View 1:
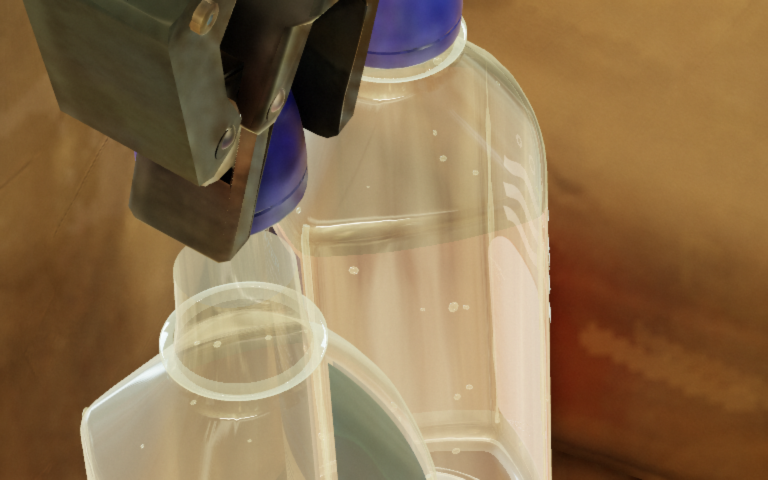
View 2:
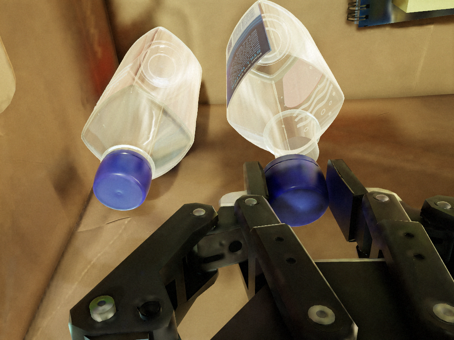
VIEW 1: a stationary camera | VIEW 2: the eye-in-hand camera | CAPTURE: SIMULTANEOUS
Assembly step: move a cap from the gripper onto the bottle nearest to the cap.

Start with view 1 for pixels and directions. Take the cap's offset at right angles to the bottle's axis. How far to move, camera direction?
6.2 mm toward the camera.
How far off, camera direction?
6.2 mm too far from the camera.
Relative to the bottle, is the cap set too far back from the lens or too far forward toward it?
Too far back from the lens, 6.2 mm.
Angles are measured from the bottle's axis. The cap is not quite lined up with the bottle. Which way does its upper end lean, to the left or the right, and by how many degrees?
To the left, 3.4°
